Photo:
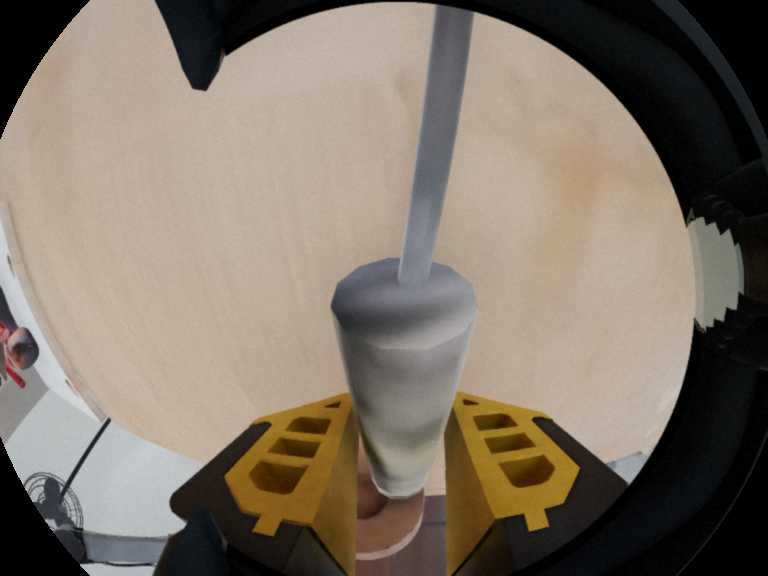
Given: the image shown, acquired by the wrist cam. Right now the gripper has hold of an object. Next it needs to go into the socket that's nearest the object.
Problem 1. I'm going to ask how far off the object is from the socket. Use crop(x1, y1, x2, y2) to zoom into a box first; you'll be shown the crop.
crop(260, 296, 540, 576)
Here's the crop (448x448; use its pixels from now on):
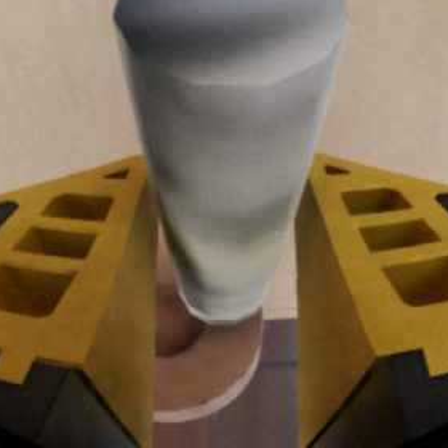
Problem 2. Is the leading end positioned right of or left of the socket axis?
right
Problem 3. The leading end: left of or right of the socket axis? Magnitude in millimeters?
right, 21.3 mm
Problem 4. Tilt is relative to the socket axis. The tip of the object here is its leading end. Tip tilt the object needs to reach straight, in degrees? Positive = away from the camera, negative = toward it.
-10°
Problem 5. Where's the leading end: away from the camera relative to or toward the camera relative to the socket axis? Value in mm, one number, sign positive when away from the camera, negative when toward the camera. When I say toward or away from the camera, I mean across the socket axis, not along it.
4.4
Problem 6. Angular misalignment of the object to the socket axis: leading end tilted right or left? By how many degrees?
left, 1 degree
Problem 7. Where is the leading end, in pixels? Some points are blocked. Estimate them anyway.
[223, 286]
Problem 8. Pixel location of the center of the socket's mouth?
[161, 319]
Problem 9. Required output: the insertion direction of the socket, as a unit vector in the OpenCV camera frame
[0.07, 0.89, 0.45]
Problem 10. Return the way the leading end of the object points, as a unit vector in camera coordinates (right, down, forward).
[0.02, 0.80, 0.60]
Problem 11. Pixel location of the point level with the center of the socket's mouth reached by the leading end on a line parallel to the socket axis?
[224, 295]
